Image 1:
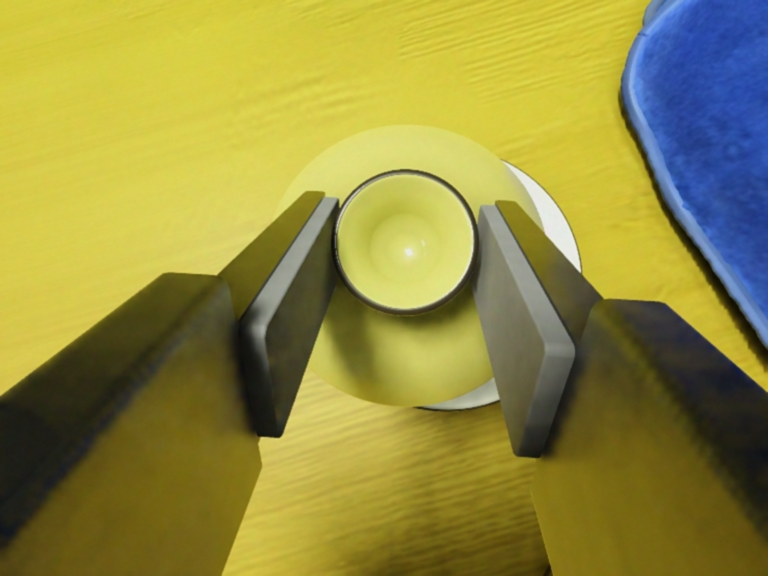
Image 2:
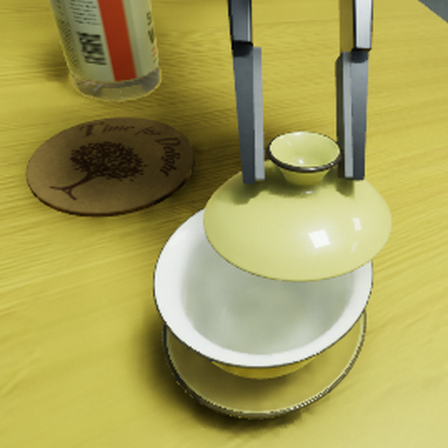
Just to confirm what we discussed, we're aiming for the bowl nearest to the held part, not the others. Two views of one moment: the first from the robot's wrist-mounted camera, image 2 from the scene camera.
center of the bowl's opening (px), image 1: [442, 269]
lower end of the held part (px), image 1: [404, 262]
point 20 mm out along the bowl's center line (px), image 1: [448, 250]
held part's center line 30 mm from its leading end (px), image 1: [404, 242]
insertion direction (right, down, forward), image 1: [0.06, 0.22, 0.97]
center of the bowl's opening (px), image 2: [269, 264]
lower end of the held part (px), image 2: [301, 214]
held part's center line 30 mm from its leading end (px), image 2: [305, 153]
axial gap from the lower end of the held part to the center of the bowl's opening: 25.4 mm
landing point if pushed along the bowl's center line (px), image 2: [297, 252]
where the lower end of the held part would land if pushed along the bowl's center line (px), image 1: [404, 284]
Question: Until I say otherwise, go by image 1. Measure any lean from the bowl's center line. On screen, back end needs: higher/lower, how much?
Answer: Higher, 9°
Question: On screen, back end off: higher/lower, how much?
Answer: Lower, 9°
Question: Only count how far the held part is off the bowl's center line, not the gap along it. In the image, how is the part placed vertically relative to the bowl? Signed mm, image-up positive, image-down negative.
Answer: -4.9 mm
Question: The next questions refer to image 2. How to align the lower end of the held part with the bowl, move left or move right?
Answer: left
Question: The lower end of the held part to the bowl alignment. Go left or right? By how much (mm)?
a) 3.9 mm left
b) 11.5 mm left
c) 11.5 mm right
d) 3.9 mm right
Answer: b
